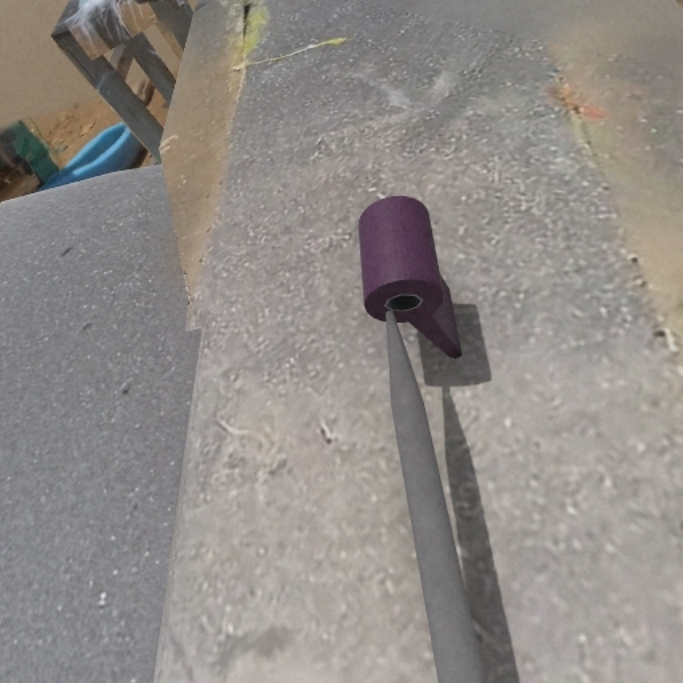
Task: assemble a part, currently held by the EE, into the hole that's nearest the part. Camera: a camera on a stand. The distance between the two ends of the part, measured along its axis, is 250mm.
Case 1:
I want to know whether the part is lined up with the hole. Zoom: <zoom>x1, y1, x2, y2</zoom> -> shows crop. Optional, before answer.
<zoom>310, 250, 450, 390</zoom>
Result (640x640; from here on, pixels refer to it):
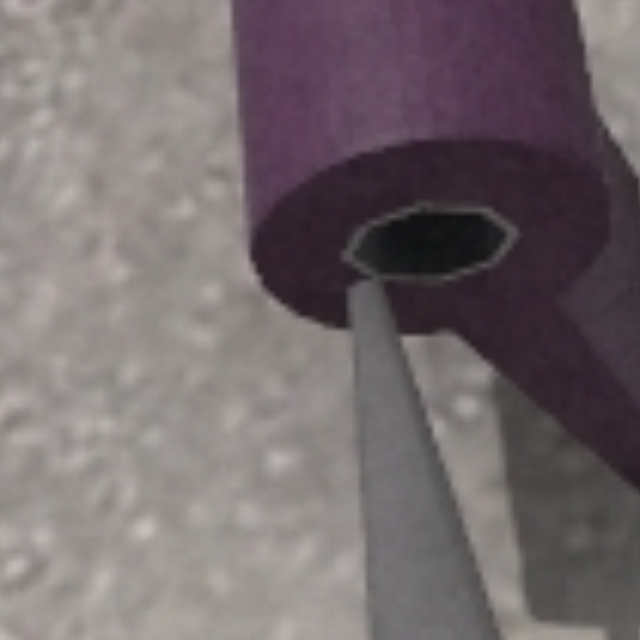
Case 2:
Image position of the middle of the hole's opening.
[430, 244]
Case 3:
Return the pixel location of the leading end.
[365, 287]
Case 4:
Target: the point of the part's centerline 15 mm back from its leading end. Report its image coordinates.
[412, 533]
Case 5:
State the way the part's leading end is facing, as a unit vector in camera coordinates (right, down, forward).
[-0.13, -0.93, 0.34]
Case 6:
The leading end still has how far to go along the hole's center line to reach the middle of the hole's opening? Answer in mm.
1.4 mm
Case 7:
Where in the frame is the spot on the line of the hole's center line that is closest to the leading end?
[432, 265]
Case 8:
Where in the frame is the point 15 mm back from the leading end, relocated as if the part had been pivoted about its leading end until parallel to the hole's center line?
[390, 522]
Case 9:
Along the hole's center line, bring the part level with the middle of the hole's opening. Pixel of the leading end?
[363, 266]
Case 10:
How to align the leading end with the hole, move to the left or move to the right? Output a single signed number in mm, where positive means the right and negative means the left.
3.9
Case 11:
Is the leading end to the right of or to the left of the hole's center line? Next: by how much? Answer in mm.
Left, 3.9 mm
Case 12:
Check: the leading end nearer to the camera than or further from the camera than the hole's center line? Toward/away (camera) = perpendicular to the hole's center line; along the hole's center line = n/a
Further
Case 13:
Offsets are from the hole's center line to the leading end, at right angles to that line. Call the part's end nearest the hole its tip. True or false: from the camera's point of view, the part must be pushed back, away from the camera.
False
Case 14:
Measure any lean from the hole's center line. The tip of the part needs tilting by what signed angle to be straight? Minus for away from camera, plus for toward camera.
-9°
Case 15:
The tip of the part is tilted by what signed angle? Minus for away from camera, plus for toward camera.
+9°
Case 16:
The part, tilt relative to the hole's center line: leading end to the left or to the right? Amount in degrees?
Left, 4 degrees
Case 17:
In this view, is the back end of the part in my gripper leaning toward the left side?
No
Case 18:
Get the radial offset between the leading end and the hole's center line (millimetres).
4.2 mm
